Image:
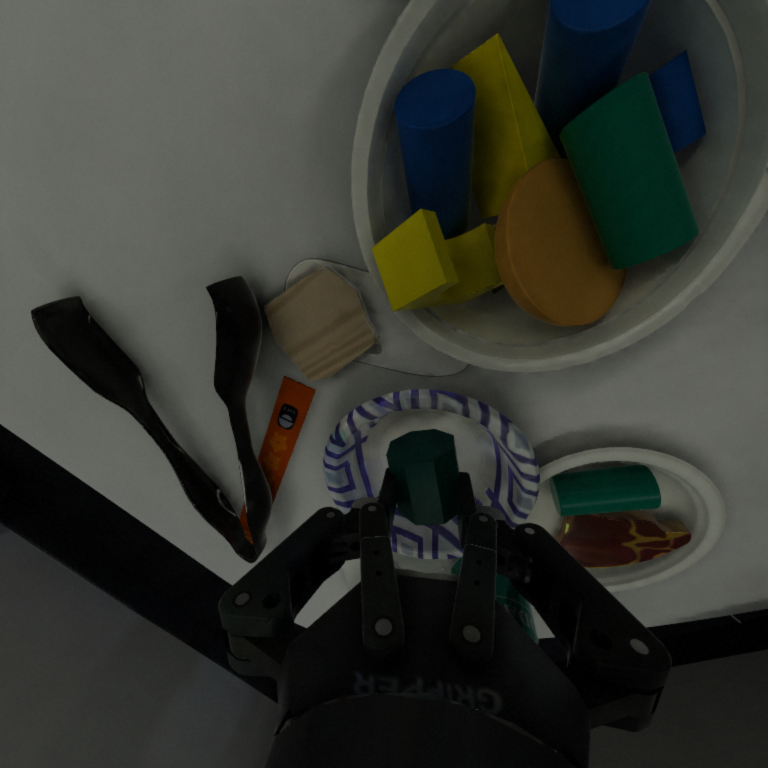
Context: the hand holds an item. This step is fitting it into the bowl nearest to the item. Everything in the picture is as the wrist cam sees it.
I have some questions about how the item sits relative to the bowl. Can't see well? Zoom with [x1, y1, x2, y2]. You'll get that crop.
[280, 210, 660, 590]
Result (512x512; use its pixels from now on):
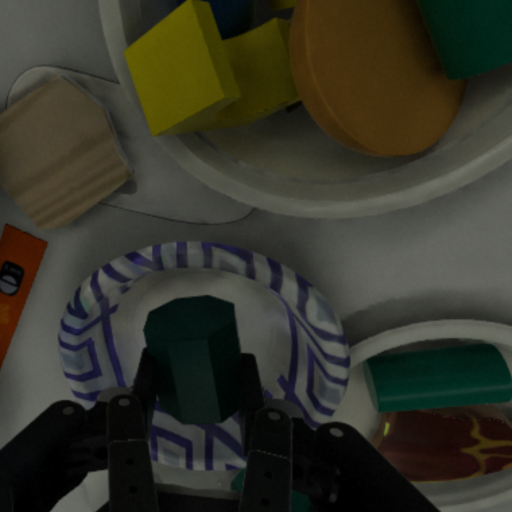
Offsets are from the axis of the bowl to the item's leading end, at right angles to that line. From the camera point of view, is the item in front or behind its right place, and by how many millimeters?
In front, 32 mm
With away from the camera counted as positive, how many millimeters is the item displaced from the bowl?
-32 mm
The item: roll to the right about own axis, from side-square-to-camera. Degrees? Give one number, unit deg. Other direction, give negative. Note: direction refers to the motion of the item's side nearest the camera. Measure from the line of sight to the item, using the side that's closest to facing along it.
-13
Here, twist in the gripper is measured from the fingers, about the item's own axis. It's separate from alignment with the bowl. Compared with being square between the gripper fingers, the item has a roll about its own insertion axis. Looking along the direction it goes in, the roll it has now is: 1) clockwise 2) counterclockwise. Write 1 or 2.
2
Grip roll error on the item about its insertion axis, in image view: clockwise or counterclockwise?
counterclockwise
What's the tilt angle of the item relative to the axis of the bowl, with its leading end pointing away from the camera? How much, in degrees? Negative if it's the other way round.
8
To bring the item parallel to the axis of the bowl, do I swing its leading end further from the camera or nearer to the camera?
Nearer
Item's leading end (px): (198, 333)
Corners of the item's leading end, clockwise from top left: (171, 298), (211, 294), (224, 368), (186, 371)
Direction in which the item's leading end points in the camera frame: [0.16, -0.31, 0.94]
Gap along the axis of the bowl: 6 mm
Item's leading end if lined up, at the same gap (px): (194, 383)
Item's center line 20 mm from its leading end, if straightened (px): (196, 363)
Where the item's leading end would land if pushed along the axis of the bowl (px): (199, 326)
